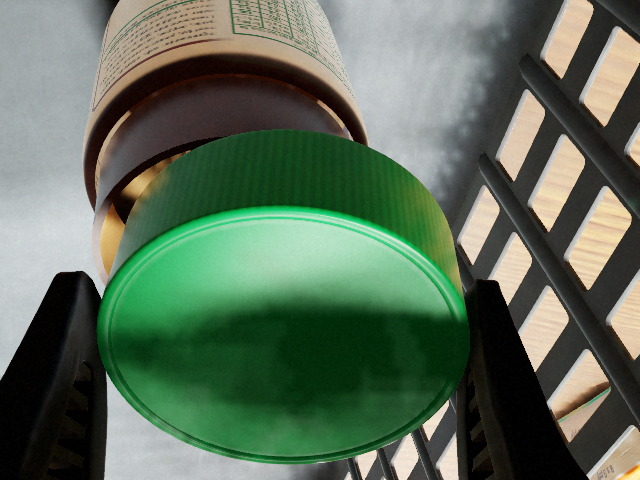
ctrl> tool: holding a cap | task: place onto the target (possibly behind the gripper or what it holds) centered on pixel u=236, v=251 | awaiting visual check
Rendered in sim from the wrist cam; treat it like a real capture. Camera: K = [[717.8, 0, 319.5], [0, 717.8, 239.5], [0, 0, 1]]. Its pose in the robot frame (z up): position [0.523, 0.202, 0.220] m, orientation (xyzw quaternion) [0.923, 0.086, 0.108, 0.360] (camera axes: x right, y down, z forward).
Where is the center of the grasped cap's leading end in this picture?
(288, 273)
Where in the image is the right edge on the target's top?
(374, 235)
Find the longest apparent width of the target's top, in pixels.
284 px
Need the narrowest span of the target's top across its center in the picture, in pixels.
203 px
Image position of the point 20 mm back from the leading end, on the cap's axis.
(284, 345)
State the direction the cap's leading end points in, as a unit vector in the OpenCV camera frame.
[0.01, -0.62, 0.78]
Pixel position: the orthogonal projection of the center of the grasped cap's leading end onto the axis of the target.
(238, 277)
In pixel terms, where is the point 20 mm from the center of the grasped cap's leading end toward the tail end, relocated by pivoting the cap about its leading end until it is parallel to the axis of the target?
(300, 350)
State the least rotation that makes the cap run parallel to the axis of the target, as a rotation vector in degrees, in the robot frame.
[3, 9, 0]
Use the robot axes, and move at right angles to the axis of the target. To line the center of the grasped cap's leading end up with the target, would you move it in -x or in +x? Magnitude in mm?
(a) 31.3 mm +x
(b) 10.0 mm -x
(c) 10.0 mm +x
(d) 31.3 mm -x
b
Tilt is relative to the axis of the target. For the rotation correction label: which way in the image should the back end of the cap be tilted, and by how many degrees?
Right, 8.1°
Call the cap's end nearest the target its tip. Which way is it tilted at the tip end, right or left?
right
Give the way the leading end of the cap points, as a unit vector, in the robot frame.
[0.16, -0.05, -0.99]
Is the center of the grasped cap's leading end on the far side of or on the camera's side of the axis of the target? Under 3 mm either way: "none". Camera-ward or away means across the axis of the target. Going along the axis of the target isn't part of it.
none
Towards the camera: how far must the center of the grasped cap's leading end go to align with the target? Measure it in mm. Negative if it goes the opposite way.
0.4
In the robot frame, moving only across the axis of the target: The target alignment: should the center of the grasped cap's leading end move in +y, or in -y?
-y
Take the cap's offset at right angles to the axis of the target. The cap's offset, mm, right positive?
10.2 mm
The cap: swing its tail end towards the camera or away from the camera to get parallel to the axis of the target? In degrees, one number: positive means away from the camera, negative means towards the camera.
5.3
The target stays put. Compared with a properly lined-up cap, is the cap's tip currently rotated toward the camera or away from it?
The tip is rotated 5.3° away from the camera.
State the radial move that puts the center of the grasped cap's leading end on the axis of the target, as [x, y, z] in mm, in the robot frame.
[-10.0, -2.3, 0.0]
